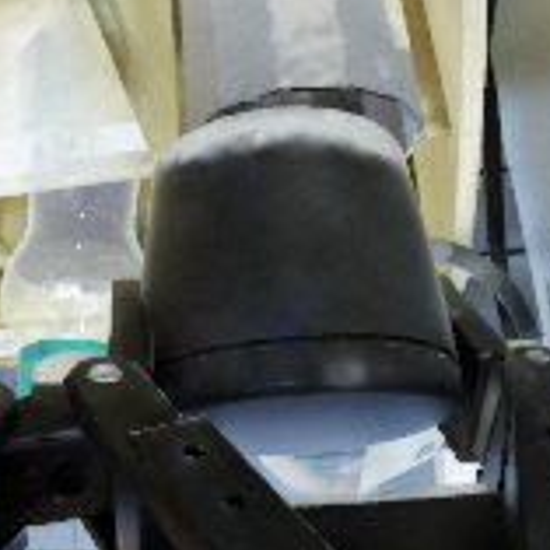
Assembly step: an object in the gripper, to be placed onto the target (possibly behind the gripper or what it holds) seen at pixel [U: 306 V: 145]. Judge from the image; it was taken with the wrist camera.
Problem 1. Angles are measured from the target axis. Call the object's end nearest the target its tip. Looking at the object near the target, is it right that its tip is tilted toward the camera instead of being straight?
No
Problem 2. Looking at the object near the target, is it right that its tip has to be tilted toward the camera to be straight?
Yes
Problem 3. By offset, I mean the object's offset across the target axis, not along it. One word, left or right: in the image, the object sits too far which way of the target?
left
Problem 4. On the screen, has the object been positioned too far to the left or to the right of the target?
It has been positioned too far to the left.
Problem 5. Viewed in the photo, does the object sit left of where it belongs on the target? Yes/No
Yes
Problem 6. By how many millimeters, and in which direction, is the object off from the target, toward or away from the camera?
3.6 mm toward the camera
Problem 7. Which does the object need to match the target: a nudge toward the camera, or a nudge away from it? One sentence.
It needs a nudge away from the camera.
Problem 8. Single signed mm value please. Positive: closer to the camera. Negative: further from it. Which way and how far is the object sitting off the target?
3.6
